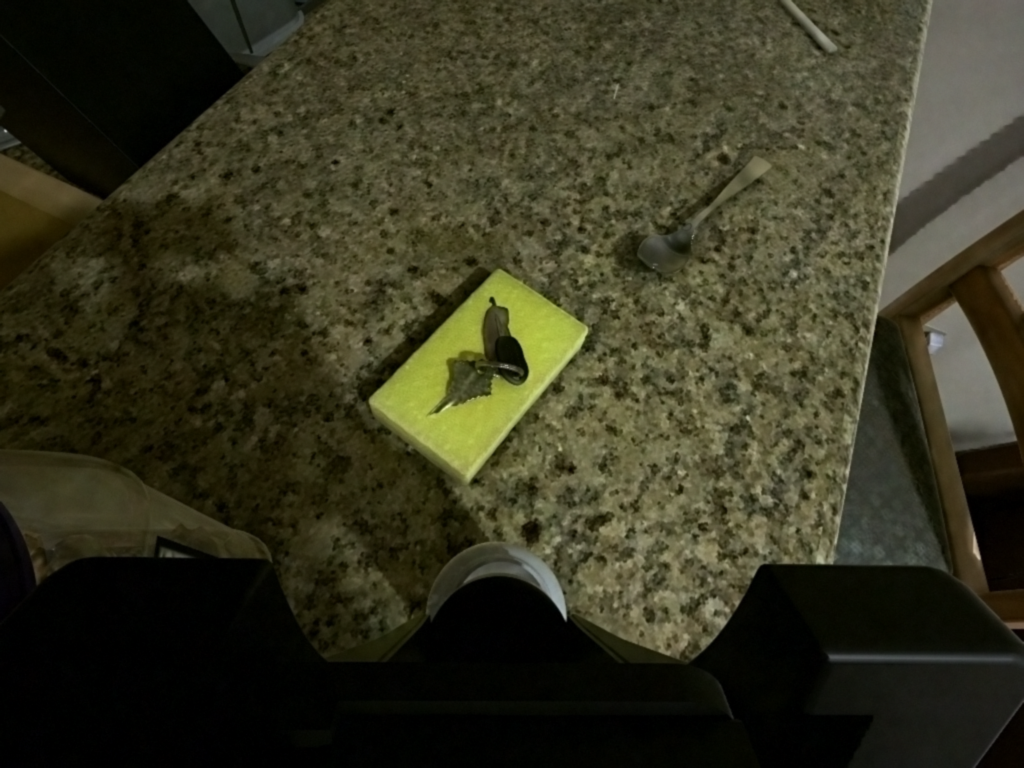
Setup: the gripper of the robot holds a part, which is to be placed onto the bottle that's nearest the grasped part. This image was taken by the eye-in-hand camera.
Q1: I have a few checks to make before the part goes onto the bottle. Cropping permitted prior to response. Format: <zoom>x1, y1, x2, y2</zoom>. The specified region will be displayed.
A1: <zoom>310, 398, 680, 768</zoom>
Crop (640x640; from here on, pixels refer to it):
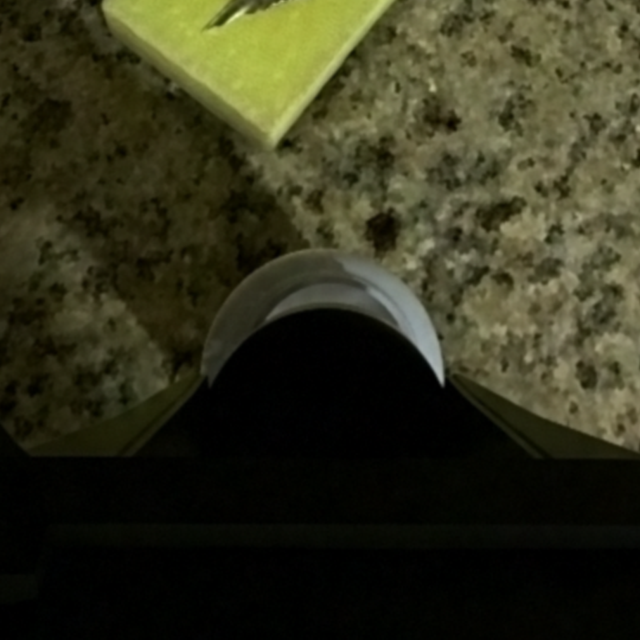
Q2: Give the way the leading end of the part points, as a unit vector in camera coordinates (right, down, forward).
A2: [-0.02, 0.24, 0.97]
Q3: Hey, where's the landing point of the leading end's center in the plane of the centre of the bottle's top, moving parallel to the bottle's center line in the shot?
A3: (323, 426)
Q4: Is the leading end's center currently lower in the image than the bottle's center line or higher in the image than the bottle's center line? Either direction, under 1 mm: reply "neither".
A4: lower
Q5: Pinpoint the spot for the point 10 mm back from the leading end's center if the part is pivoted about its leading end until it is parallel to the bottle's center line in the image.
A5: (330, 426)
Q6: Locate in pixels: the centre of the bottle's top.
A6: (330, 366)
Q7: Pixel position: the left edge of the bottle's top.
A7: (242, 366)
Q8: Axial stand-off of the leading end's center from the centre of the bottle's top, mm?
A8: Hard to tell from nearly end-on: about 0 to 16 mm. A look from the side would settle it.
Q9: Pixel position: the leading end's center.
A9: (326, 426)
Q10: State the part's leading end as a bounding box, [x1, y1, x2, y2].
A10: [207, 301, 444, 559]
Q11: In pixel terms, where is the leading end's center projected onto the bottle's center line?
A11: (333, 363)
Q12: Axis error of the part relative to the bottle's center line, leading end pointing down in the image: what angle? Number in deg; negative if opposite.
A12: -12
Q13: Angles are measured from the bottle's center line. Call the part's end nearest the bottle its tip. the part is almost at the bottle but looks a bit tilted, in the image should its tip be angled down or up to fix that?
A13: its tip should be angled down.
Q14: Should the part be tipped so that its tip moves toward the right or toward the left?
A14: Its tip should move toward the left.
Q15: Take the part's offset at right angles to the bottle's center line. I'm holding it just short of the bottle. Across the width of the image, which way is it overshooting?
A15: To the left.
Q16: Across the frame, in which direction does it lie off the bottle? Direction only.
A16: left
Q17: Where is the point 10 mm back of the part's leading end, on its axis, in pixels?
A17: (326, 440)
